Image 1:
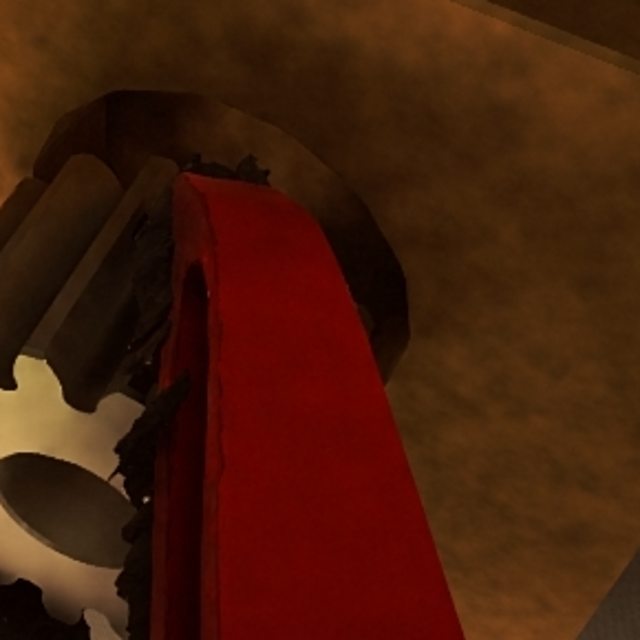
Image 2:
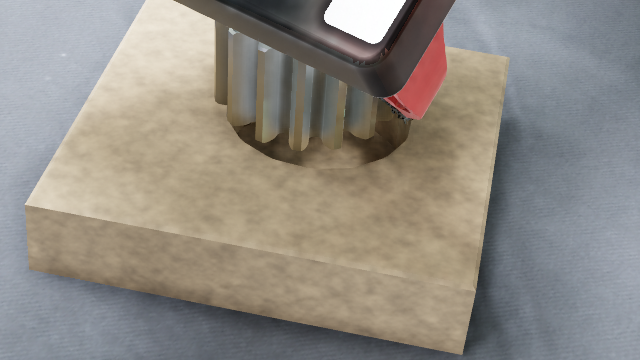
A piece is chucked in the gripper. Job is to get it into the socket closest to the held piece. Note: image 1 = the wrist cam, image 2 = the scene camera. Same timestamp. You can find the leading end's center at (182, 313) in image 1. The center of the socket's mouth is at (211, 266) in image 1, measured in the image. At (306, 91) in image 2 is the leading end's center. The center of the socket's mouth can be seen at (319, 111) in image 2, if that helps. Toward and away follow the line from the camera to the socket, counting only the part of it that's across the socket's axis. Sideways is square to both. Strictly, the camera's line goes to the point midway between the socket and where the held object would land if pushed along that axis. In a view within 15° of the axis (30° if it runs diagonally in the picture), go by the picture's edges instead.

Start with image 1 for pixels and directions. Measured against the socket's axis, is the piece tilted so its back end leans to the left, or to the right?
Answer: Right
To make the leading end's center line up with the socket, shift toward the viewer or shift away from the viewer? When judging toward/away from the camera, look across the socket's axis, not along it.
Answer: Toward
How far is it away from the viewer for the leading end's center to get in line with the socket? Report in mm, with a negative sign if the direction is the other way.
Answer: -3
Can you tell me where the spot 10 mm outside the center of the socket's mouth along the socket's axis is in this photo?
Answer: (165, 331)
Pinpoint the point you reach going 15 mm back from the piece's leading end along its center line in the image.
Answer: (119, 425)
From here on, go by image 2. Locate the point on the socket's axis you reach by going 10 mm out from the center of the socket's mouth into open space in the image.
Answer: (322, 75)
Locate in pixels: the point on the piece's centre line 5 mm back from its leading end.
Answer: (307, 74)
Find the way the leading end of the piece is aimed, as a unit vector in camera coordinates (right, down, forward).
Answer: [-0.06, 0.74, 0.67]
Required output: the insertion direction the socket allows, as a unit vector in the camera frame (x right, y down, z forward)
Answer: [-0.09, 0.78, 0.62]
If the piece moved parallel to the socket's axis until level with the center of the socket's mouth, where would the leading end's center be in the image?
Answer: (304, 107)
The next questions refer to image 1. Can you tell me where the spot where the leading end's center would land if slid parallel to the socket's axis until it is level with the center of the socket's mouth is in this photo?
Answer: (202, 286)
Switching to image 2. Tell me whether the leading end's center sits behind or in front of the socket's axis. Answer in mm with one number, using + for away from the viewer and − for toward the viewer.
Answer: 1
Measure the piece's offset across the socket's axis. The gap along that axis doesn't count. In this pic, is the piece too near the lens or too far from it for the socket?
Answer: Too far
